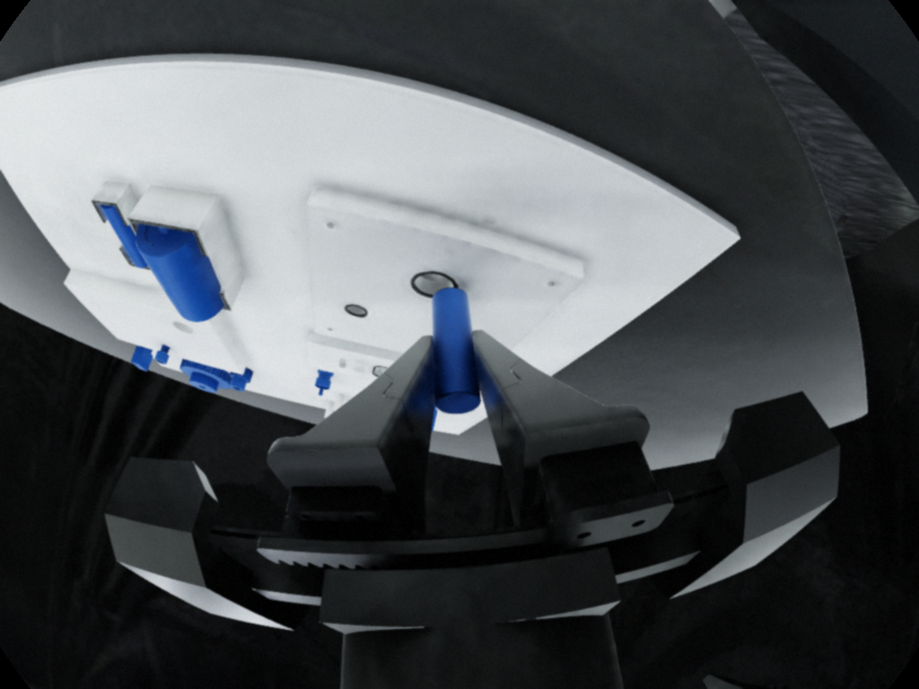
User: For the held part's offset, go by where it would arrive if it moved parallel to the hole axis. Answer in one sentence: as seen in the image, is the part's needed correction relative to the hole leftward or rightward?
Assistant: Its needed correction is leftward.
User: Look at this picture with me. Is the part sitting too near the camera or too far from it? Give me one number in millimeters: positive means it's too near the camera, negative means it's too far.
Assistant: +1.6 mm
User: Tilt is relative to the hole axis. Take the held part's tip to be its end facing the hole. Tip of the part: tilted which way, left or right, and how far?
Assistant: 8° to the left
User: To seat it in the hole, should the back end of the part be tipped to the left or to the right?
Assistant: left
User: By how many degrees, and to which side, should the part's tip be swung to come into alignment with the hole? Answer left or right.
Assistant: 8 degrees, right
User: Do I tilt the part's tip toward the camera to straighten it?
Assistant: Yes.
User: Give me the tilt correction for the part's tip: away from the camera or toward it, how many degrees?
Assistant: Toward the camera, 13°
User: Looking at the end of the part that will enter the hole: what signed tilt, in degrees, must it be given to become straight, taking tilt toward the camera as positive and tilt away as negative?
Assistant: 13°
